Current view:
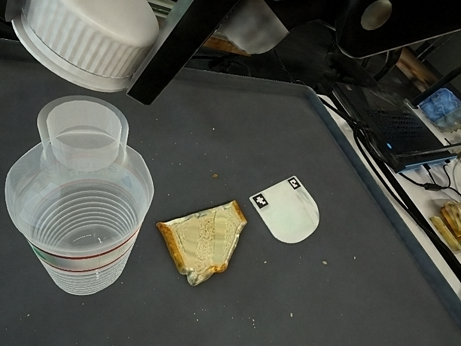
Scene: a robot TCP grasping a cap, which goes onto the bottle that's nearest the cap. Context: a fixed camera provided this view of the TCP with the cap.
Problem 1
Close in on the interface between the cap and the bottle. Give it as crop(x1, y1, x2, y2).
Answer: crop(0, 0, 250, 250)
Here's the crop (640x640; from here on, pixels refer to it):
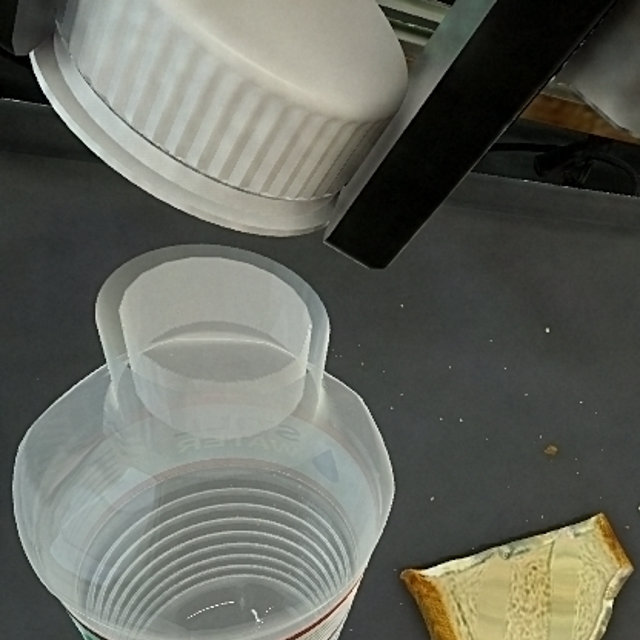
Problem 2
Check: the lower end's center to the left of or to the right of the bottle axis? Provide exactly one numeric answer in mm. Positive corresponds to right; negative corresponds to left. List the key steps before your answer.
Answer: Lower end at (213, 122), bottle at (222, 316)
Gap along the axis ≈ 28.8 mm
Pushed straight on, it lands at (220, 317)
Its miss has a component of 2.0 px left
Scale that way ≈ 8.69 px/mm
Offset = 2.0 / 8.69 = 0.2 mm
=> -0.2
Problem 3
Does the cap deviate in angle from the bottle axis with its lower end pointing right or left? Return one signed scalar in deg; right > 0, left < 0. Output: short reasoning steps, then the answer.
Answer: Lower end at (213, 122)
10 mm back along its center line: (250, 41)
If it were straight, that would be at (209, 18)
The difference has a component of 42.1 px right
At about 13.56 px/mm, that's 42.1 / 13.56 = 3.1 mm
Its upper end leans asin(3.1 / 10) = 18° that way, so its lower end points left
=> -18
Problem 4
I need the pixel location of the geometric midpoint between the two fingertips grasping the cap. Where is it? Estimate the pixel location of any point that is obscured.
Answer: (220, 106)
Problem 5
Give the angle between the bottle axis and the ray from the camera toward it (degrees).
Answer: 41
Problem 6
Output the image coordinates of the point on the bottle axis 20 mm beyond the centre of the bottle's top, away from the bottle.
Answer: (218, 194)
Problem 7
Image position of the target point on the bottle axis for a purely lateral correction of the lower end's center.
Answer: (215, 121)
